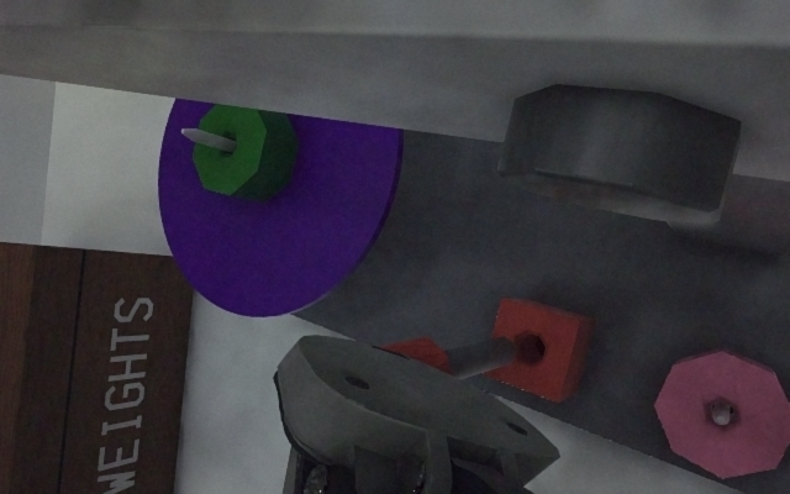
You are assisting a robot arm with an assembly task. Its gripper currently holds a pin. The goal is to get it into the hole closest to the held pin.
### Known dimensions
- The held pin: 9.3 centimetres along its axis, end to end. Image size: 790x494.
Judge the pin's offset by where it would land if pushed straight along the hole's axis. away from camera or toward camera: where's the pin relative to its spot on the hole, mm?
away from camera, 2 mm

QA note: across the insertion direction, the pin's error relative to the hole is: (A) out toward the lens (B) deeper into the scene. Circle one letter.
B

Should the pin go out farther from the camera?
No

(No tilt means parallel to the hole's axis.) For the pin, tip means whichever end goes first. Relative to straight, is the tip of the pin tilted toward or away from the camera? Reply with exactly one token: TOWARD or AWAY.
TOWARD

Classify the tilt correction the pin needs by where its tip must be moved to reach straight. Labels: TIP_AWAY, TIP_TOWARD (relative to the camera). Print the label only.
TIP_AWAY

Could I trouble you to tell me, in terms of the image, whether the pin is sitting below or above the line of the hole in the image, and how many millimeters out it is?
Above, 2 mm

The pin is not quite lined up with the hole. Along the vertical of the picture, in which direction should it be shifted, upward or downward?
Downward

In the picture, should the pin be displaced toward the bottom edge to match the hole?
Yes

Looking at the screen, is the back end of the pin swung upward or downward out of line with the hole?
downward

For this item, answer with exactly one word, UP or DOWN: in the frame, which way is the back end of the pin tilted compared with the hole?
DOWN
